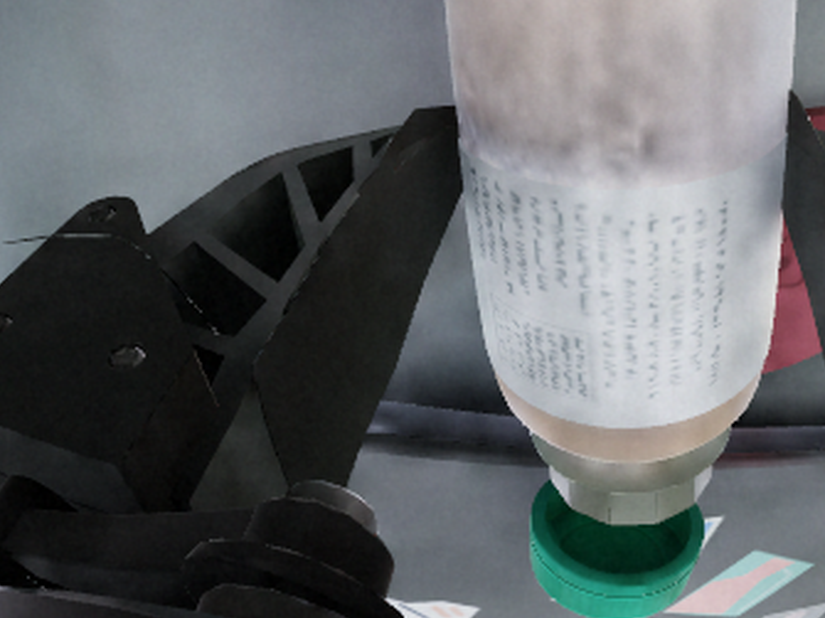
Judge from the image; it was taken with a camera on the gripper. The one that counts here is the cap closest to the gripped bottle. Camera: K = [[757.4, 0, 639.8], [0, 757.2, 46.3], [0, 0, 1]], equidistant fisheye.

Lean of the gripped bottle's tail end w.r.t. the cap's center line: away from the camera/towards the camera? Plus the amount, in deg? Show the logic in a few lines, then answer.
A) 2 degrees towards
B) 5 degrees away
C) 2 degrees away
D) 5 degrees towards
Leading end at [630, 464]
50 mm back along its center line: [625, 283]
If it were straight, that would be at [666, 276]
The difference has a component of 11.7 px towards the camera
At about 2.85 px/mm, that's 11.7 / 2.85 = 4.1 mm
Its tail end leans asin(4.1 / 50) = 5° that way, so its leading end points away from the camera
Final answer: D

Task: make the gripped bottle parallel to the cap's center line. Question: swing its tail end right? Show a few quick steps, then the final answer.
Leading end at [630, 464]
50 mm back along its center line: [625, 283]
If it were straight, that would be at [666, 276]
The difference has a component of 37.9 px left
At about 5.53 px/mm, that's 37.9 / 5.53 = 6.9 mm
Its tail end leans asin(6.9 / 50) = 8° that way, so its leading end points right
Final answer: yes

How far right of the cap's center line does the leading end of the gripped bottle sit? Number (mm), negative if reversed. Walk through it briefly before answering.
Leading end at [630, 464], cap at [618, 518]
Gap along the axis ≈ 19.7 mm
Pushed straight in, it lands at [620, 519]
Its miss has a component of 1.4 px right
Scale that way ≈ 4.33 px/mm
Offset = 1.4 / 4.33 = 0.3 mm
Final answer: 0.3

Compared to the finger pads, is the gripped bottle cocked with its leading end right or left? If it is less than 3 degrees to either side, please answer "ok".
ok

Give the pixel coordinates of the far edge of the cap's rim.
[628, 469]

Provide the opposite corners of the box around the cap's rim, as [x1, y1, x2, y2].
[545, 467, 691, 574]

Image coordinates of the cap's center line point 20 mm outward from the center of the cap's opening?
[629, 462]

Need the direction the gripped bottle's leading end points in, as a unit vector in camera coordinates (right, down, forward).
[0.01, 0.95, 0.31]

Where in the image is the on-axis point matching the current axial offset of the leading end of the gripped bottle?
[629, 463]
